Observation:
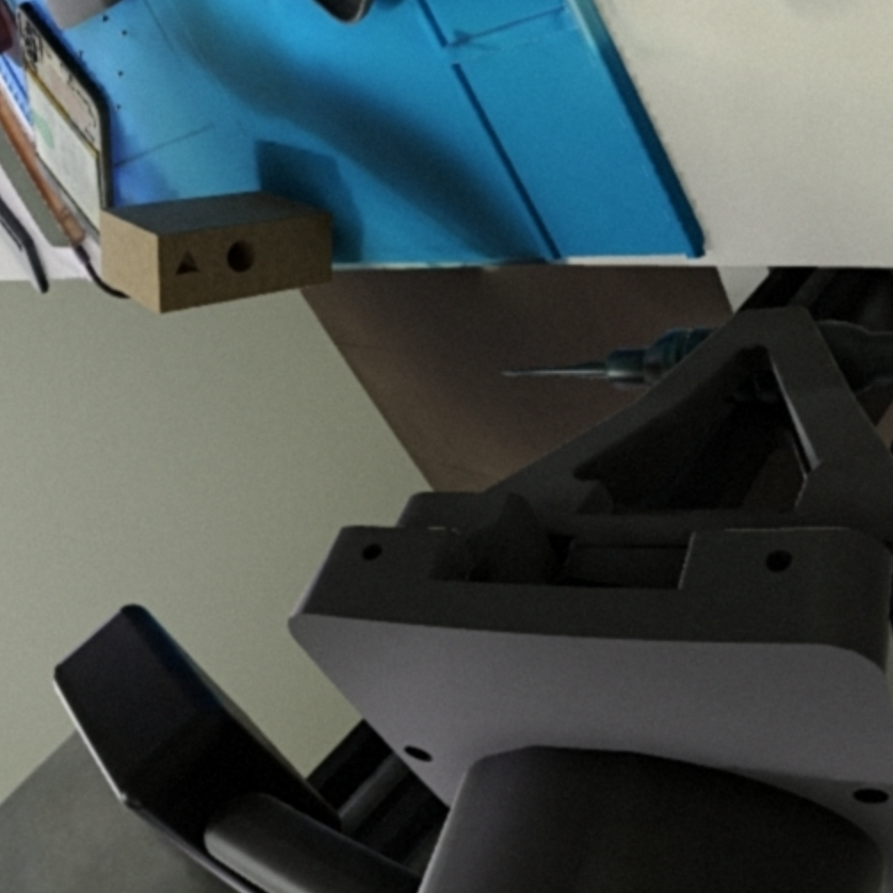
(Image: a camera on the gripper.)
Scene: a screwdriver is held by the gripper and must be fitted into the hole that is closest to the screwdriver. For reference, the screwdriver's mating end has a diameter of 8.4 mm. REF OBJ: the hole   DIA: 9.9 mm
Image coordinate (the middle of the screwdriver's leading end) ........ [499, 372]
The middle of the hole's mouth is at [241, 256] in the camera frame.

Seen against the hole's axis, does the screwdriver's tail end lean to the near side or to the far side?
far side
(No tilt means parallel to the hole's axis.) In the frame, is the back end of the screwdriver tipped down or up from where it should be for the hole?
up
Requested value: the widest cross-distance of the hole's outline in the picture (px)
33 px
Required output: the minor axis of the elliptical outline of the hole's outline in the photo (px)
27 px
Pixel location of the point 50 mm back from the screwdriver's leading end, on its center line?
[716, 365]
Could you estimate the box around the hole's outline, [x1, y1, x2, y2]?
[227, 239, 255, 272]
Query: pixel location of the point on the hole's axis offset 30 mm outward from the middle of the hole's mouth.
[294, 278]
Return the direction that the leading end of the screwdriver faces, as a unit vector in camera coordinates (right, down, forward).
[-0.91, 0.06, 0.41]
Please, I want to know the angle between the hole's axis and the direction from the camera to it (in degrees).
32.4°
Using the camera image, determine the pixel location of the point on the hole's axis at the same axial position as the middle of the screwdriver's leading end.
[502, 362]
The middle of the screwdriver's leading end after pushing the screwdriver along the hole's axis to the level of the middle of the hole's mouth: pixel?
[239, 263]
